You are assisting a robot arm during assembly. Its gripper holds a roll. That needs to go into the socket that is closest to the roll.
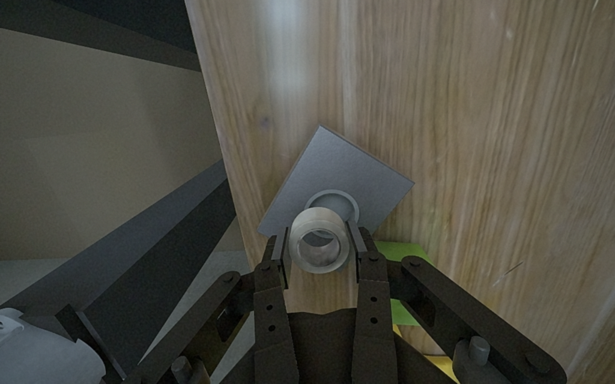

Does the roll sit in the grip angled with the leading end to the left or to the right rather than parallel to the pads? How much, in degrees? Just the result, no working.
0°

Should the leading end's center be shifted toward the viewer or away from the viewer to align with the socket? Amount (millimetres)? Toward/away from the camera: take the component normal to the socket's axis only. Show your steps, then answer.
Leading end at [318, 231], socket at [331, 215]
Gap along the axis ≈ 28.0 mm
Pushed straight in, it lands at [317, 213]
Its miss has a component of 2.7 px toward the viewer
Scale that way ≈ 1.03 px/mm
Offset = 2.7 / 1.03 = 2.6 mm
Answer: 2.6 mm away

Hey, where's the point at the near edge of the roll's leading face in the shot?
[315, 206]

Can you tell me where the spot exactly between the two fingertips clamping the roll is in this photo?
[318, 239]

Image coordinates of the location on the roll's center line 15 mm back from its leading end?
[318, 242]

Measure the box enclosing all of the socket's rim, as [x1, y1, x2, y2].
[307, 193, 355, 235]

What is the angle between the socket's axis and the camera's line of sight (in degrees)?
29

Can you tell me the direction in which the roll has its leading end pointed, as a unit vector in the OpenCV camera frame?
[0.02, -0.31, 0.95]

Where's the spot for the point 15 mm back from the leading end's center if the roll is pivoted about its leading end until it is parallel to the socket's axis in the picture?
[318, 243]

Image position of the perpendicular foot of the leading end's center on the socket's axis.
[333, 233]
